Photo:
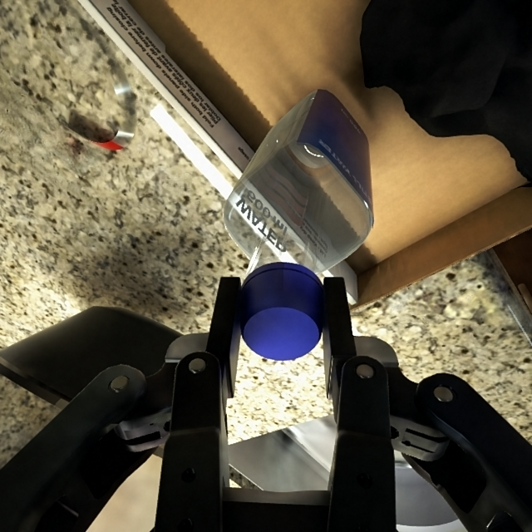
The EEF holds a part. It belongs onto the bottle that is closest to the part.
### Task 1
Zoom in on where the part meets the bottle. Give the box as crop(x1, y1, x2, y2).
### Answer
crop(230, 230, 360, 360)
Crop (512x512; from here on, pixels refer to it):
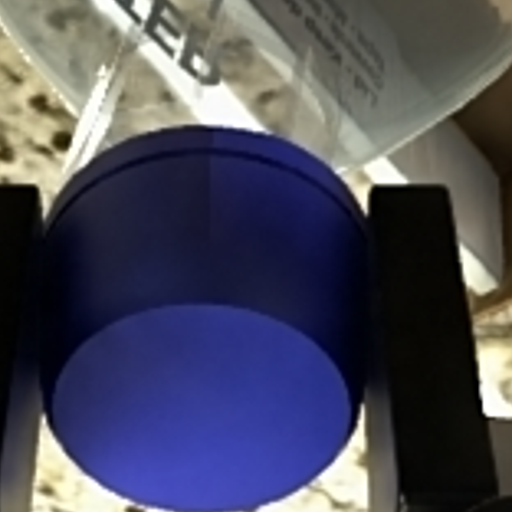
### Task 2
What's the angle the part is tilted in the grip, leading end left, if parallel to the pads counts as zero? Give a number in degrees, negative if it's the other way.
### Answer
-1
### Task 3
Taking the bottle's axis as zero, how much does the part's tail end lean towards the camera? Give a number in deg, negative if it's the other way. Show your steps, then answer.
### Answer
Leading end at (205, 253)
20 mm back along its center line: (199, 403)
If it were straight, that would be at (168, 403)
The difference has a component of 6.5 px towards the camera
At about 8.19 px/mm, that's 6.5 / 8.19 = 0.8 mm
Its tail end leans asin(0.8 / 20) = 2° that way, so its leading end points away from the camera
Answer: +2
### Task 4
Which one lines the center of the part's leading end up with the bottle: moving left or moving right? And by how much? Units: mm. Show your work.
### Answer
Leading end at (205, 253), bottle at (187, 207)
Gap along the axis ≈ 4.3 mm
Pushed straight on, it lands at (212, 225)
Its miss has a component of 28.7 px right
Scale that way ≈ 10.27 px/mm
Offset = 28.7 / 10.27 = 2.8 mm
Answer: 2.8 mm left
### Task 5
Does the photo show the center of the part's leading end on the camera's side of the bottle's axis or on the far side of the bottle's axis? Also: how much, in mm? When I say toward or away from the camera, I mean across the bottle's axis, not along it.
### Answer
1.4 mm to the far side
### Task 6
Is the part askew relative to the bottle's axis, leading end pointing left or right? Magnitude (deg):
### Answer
7 deg left
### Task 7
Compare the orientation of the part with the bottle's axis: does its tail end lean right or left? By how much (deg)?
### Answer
7 deg right
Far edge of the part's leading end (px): (174, 372)
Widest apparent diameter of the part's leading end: 331 px
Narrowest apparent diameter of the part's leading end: 255 px
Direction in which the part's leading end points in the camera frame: [0.06, -0.58, 0.81]
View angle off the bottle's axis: 40 deg
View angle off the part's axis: 39 deg
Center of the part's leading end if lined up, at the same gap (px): (179, 235)
